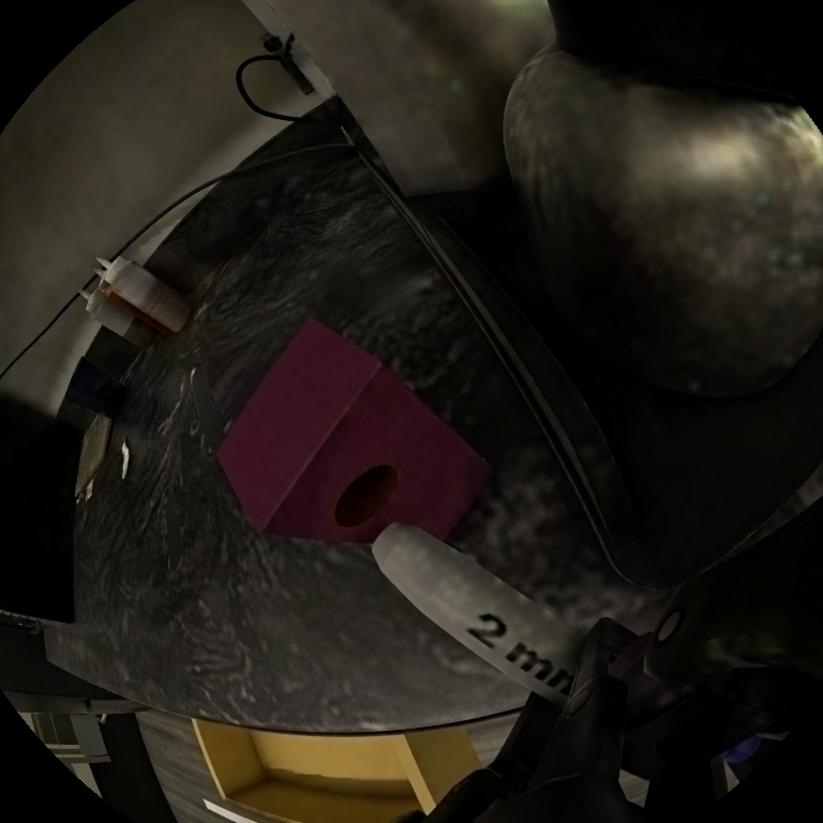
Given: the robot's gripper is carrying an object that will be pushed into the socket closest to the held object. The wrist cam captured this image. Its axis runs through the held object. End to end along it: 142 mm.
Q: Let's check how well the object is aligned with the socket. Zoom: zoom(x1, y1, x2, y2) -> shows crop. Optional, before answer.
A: zoom(280, 400, 610, 730)
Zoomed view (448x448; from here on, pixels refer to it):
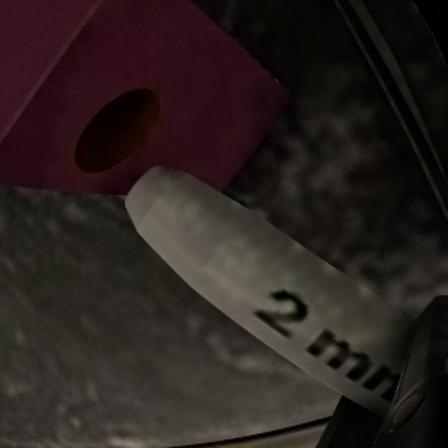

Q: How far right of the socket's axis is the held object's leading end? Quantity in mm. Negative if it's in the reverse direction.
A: -4.3

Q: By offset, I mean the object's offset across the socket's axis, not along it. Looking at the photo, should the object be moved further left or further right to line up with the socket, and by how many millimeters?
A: Further right, 4.3 mm

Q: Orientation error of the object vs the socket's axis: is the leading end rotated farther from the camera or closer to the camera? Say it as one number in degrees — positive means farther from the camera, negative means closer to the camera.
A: -7.2

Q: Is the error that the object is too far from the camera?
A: Yes

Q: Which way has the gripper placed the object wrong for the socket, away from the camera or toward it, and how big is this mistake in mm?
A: Away from the camera, 6.0 mm.

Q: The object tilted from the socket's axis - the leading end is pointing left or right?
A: left

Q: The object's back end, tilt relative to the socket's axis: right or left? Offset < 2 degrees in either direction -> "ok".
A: right

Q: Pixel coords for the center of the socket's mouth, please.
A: x=119, y=132

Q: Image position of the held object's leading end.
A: x=141, y=185

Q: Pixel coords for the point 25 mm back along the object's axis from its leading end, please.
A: x=241, y=262

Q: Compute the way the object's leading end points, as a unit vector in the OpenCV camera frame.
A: [-0.77, -0.48, 0.42]

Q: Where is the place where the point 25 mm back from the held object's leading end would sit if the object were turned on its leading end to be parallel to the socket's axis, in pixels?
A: x=231, y=272

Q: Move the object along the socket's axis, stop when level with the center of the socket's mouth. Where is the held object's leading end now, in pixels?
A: x=114, y=157
